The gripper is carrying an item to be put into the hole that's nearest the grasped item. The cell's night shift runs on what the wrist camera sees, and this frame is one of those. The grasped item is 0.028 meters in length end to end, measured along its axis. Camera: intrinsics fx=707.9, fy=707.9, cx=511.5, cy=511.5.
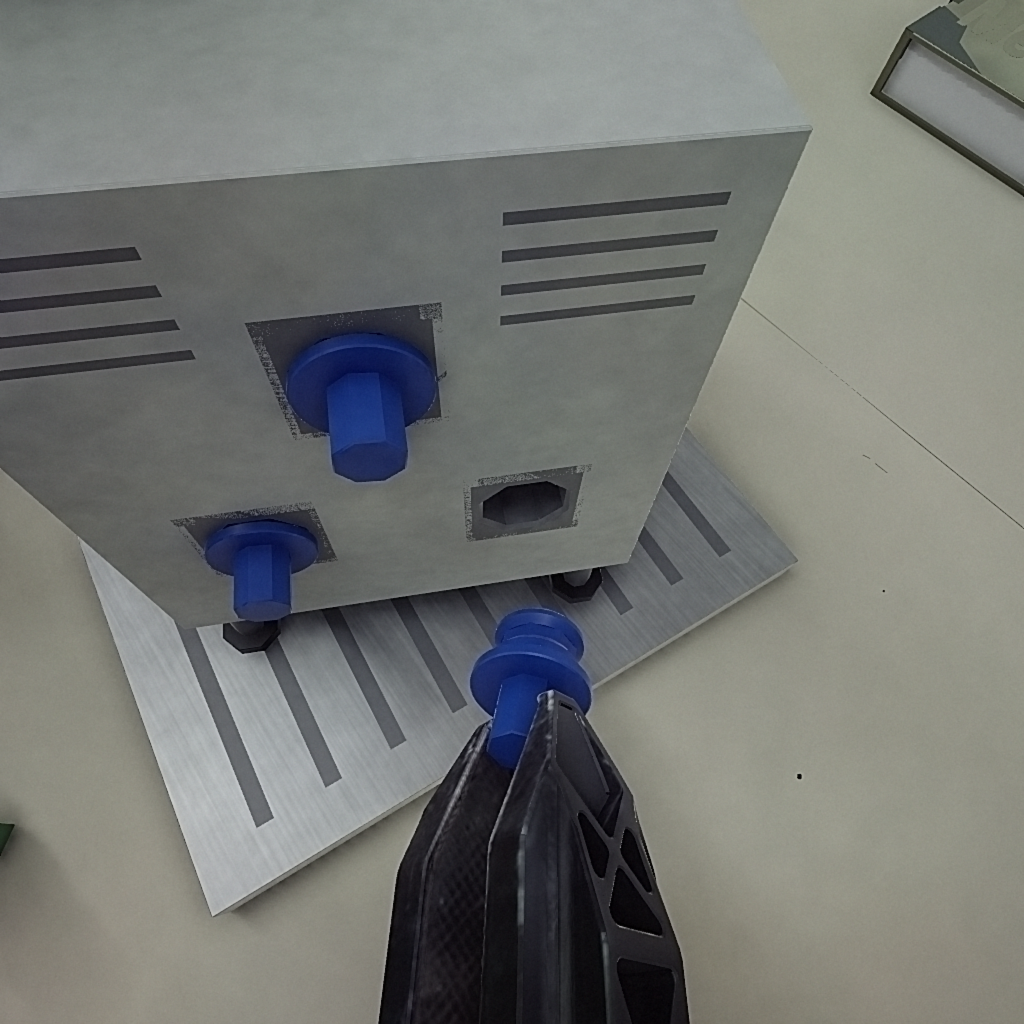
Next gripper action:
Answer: Swing the item's tail end 16 degrees right and 27 degrees away from the camera, pivoting on its leading end. Move the item 2.0 mm right and 0.7 mm away from the camera. Then guide it straight in.
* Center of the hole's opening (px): (524, 506)
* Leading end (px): (541, 633)
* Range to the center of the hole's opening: 15.8 cm
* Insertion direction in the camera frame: [-0.17, -0.87, 0.46]
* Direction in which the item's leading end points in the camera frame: [0.17, -0.61, 0.78]
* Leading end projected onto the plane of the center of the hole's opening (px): (515, 506)
